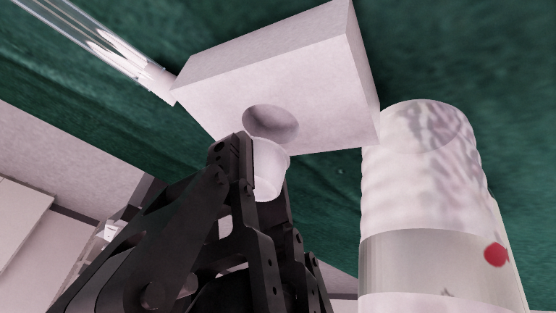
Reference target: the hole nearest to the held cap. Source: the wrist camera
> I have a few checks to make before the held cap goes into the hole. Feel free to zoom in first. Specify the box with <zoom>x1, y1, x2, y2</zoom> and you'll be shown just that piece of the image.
<zoom>220, 70, 340, 190</zoom>
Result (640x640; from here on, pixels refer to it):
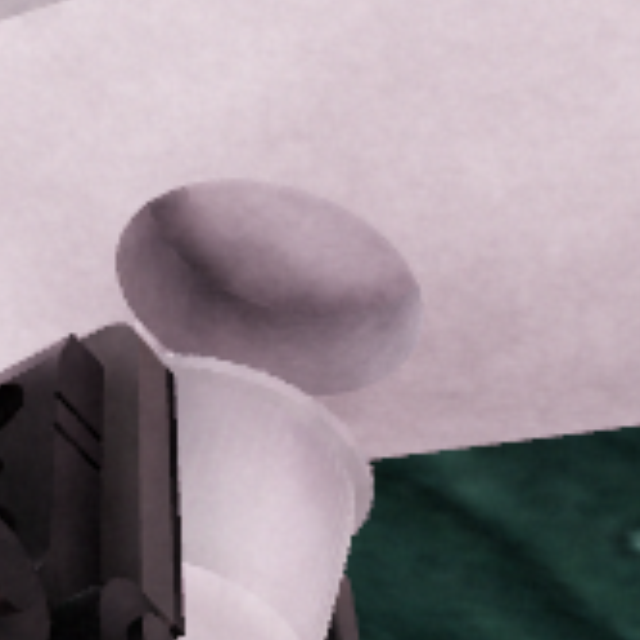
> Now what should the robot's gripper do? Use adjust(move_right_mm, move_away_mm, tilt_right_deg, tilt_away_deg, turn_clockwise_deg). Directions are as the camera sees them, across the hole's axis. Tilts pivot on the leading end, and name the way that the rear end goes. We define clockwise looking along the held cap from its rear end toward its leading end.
adjust(0.2, -5.7, 1, 1, 0)
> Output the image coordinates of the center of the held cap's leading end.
(218, 460)
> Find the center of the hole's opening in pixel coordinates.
(268, 296)
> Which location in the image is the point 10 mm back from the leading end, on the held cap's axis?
(195, 535)
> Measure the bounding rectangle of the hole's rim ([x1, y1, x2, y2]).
[116, 179, 423, 396]
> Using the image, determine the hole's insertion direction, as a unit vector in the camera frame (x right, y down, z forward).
[0.20, -0.80, 0.56]
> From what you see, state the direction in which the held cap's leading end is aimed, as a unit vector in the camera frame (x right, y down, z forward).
[0.21, -0.79, 0.58]
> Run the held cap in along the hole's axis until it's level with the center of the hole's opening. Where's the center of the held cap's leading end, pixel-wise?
(257, 326)
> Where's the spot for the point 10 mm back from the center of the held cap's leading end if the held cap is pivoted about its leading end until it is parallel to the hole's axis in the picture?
(196, 536)
